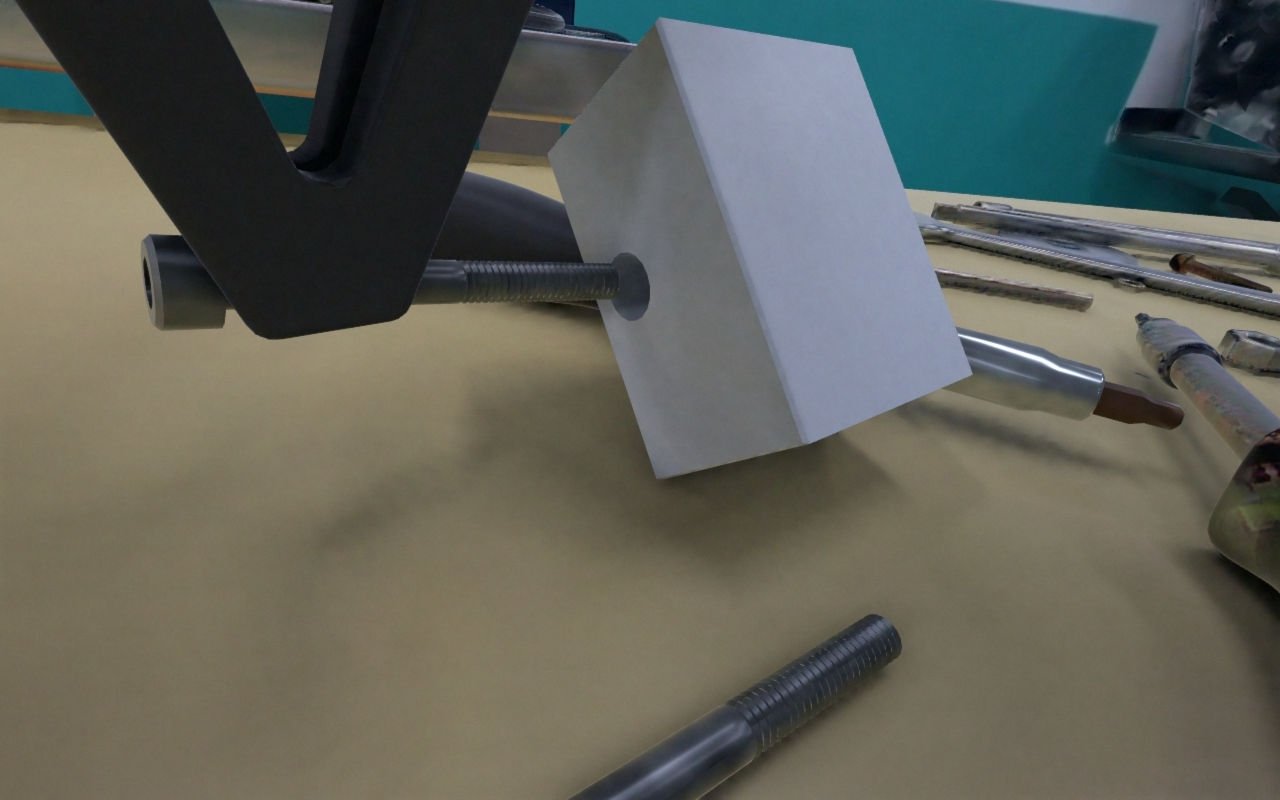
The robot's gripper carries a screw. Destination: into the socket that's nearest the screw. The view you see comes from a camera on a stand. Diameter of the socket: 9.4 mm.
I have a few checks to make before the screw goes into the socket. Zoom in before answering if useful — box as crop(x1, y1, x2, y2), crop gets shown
crop(320, 80, 680, 440)
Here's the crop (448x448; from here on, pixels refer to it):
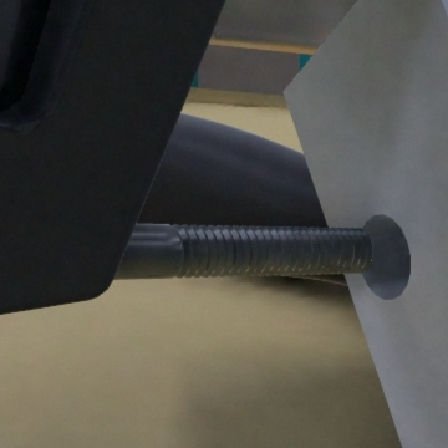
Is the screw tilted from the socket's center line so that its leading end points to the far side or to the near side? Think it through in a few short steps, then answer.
If it were straight, the screw would be seen about 54° from end-on
It's seen about 51° from end-on
Its tail end leans 54 - 51 = 3° to the near side, so its leading end points to the far side
=> far side
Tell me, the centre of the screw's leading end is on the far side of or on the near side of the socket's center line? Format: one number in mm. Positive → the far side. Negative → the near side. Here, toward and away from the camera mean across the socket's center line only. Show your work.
Leading end at (362, 250), socket at (383, 257)
Gap along the axis ≈ 1.3 mm
Pushed straight in, it lands at (371, 249)
Its miss has a component of 11.1 px to the far side
Scale that way ≈ 5.47 px/mm
Offset = 11.1 / 5.47 = 2.0 mm
=> +2.0
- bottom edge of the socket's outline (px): (389, 300)
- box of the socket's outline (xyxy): [358, 214, 410, 299]
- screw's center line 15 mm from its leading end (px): (243, 251)
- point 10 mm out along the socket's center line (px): (307, 269)
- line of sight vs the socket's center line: 52°
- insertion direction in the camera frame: [0.77, -0.22, 0.60]
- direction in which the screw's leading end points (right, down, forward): [0.75, -0.12, 0.65]
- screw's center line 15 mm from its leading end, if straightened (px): (242, 268)
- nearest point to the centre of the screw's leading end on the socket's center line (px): (374, 259)
